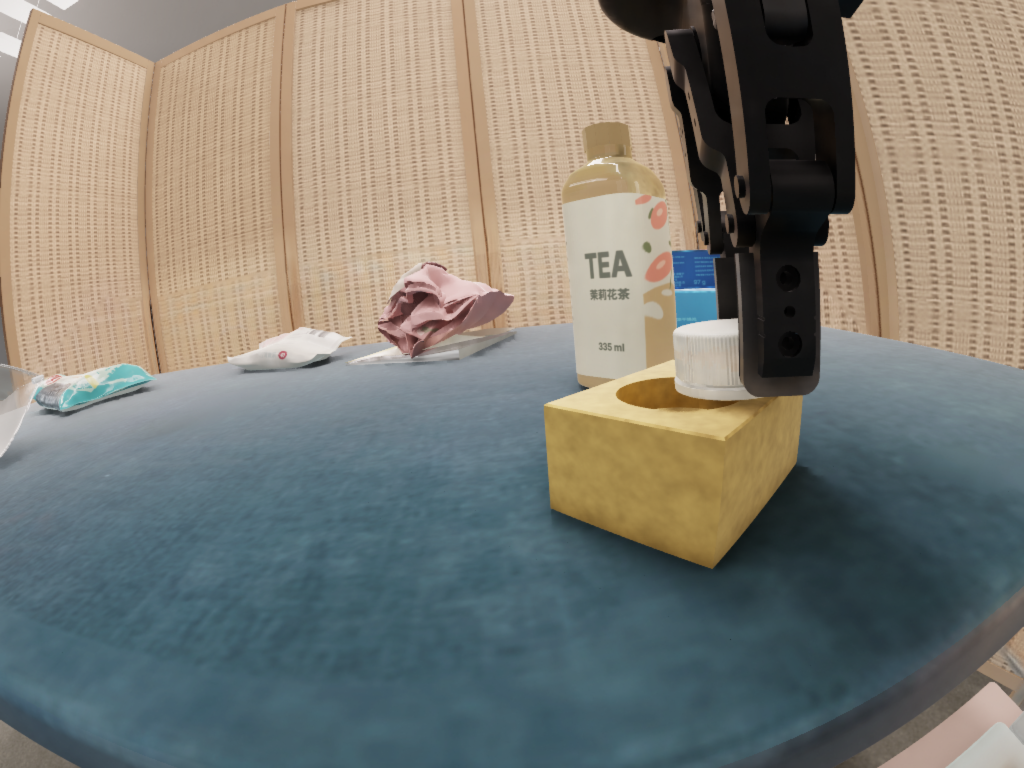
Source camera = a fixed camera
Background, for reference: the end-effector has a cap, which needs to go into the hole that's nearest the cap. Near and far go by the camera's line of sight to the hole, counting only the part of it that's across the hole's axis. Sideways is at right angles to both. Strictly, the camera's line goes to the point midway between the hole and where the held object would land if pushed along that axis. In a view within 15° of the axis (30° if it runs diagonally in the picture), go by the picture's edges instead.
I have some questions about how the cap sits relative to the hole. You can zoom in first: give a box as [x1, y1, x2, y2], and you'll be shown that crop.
[530, 130, 940, 540]
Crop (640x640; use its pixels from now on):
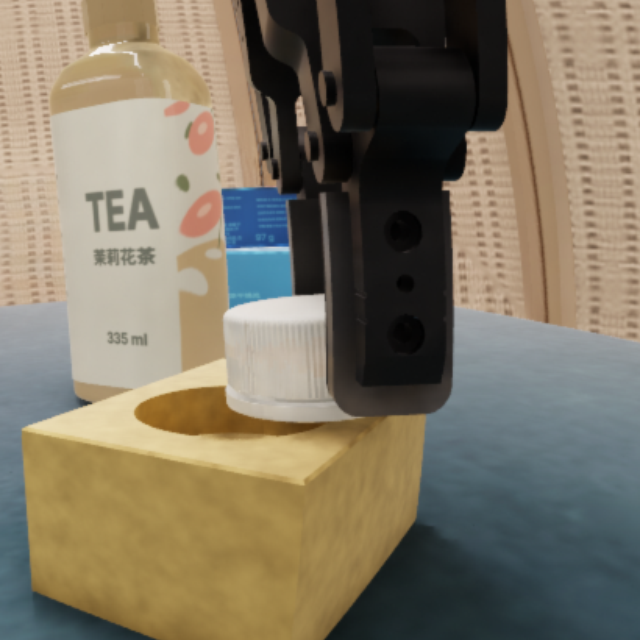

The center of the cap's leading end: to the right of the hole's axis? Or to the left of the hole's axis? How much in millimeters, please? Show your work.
Bottom at (316,396), hole at (235,408)
Gap along the axis ≈ 1.5 mm
Pushed straight in, it lands at (316,403)
Its miss has a component of 81.1 px right
Scale that way ≈ 4.83 px/mm
Offset = 81.1 / 4.83 = 16.8 mm
Answer: Right, 16.8 mm

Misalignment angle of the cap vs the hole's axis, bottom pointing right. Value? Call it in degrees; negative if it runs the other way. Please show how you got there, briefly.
Bottom at (316,396)
10 mm back along its center line: (314,347)
If it were straight, that would be at (317,347)
The difference has a component of 3.0 px left
At about 4.82 px/mm, that's 3.0 / 4.82 = 0.6 mm
Its back end leans asin(0.6 / 10) = 3° that way, so its bottom points right
Answer: 3

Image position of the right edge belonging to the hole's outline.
(336,409)

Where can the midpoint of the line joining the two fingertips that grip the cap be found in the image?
(361,351)

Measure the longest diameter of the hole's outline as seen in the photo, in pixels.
202 px

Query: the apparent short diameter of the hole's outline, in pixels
53 px

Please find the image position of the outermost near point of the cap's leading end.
(322,422)

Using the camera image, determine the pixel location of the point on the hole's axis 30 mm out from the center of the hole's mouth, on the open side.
(231,257)

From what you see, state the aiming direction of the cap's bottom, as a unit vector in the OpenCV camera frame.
[0.15, 0.97, 0.20]

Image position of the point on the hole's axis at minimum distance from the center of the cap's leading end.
(235,401)
